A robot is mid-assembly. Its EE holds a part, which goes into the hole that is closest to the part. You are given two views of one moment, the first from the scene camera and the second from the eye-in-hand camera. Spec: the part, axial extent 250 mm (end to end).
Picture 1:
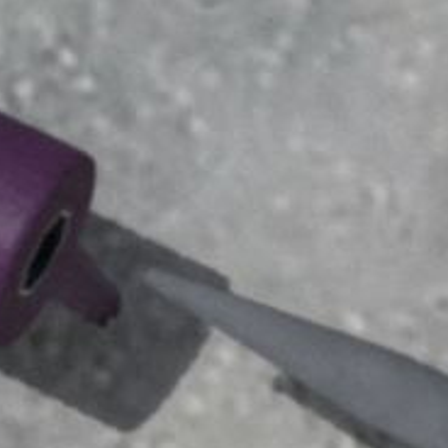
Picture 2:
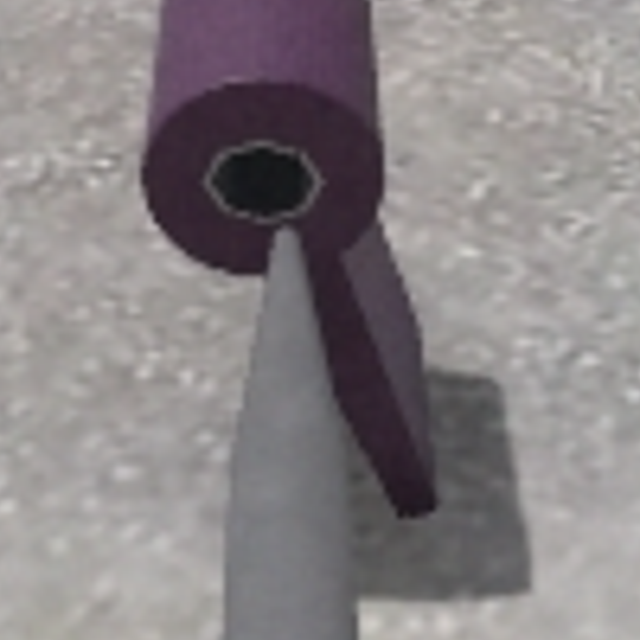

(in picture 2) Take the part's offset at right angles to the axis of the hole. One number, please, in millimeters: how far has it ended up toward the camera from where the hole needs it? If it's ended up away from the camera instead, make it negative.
+1.8 mm
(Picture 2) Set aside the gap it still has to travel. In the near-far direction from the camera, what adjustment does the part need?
Move it farther from the camera.
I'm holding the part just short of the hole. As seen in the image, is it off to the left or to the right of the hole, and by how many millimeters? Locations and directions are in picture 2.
To the right, 1.9 mm
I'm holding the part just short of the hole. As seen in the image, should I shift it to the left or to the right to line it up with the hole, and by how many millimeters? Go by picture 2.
To the left, 1.9 mm
